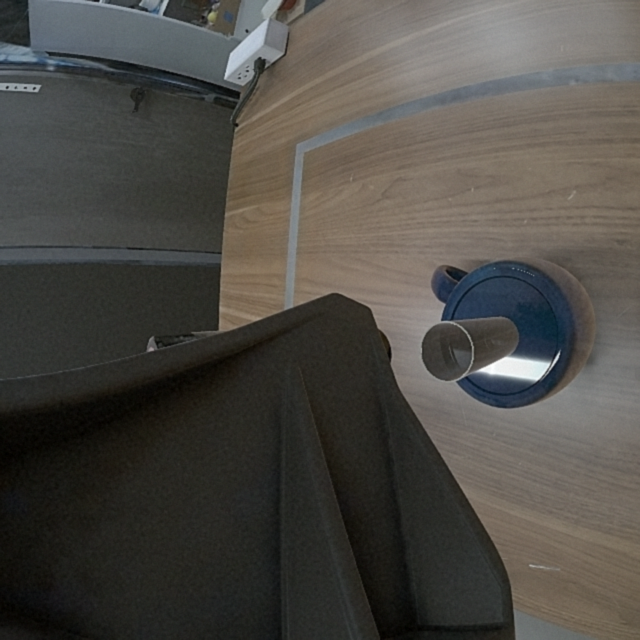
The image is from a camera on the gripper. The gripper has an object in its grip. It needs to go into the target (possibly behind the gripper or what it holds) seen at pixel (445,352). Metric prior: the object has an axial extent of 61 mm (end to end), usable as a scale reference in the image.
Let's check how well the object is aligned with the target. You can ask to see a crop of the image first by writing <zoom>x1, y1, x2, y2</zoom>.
<zoom>320, 270, 500, 450</zoom>
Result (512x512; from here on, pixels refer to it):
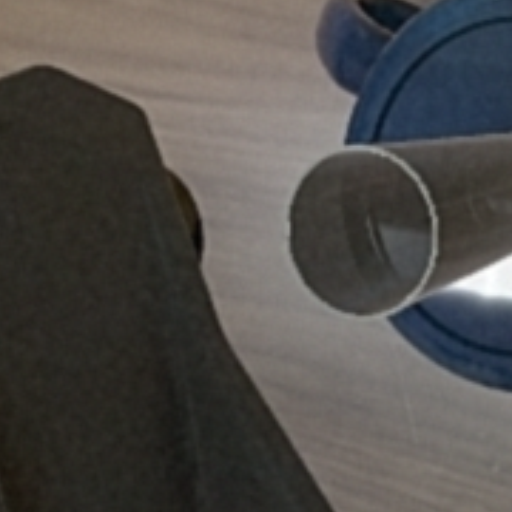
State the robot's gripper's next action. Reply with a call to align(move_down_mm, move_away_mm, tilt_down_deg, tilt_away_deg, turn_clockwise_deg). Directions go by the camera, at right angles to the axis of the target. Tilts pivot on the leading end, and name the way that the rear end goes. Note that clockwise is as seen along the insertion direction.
align(4.4, -14.9, 0, 0, 0)
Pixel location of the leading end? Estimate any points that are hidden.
[144, 235]
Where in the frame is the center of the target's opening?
[357, 233]
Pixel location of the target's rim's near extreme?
[431, 217]
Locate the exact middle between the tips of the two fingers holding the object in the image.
[18, 160]
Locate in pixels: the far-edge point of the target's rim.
[288, 247]
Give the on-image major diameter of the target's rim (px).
166
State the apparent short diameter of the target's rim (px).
144
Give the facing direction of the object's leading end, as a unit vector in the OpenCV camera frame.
[0.75, -0.04, 0.66]
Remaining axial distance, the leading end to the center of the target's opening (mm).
17.4 mm
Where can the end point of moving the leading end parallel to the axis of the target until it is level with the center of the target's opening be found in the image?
[239, 218]
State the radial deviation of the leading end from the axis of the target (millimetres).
15.5
